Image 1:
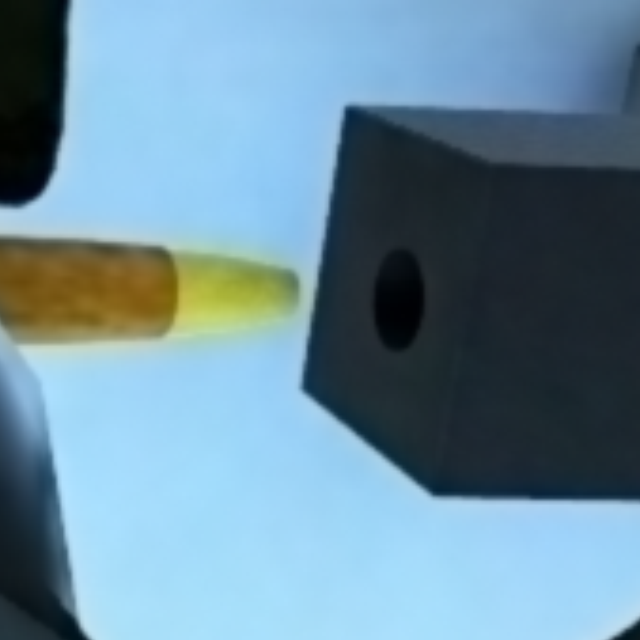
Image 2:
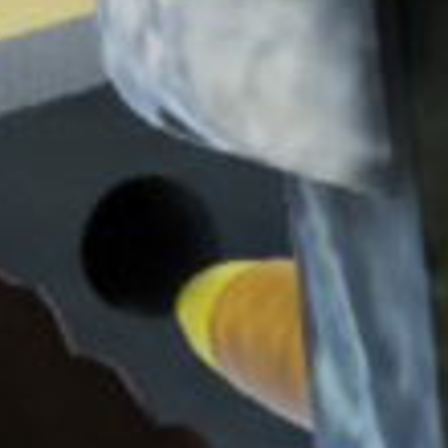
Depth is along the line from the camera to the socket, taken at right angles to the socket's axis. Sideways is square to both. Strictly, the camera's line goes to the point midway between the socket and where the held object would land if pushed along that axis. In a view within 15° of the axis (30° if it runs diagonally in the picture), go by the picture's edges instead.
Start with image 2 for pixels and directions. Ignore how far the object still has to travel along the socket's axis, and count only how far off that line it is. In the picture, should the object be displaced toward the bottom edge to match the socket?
No
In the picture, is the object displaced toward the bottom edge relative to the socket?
Yes
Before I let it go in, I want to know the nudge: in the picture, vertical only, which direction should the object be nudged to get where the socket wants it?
Up
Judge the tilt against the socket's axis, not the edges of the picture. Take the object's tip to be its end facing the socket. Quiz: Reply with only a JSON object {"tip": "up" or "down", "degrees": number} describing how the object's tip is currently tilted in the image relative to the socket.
{"tip": "down", "degrees": 2}
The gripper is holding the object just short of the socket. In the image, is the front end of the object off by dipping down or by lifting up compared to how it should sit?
down
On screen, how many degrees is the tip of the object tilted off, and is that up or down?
2°, down
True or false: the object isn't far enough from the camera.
False
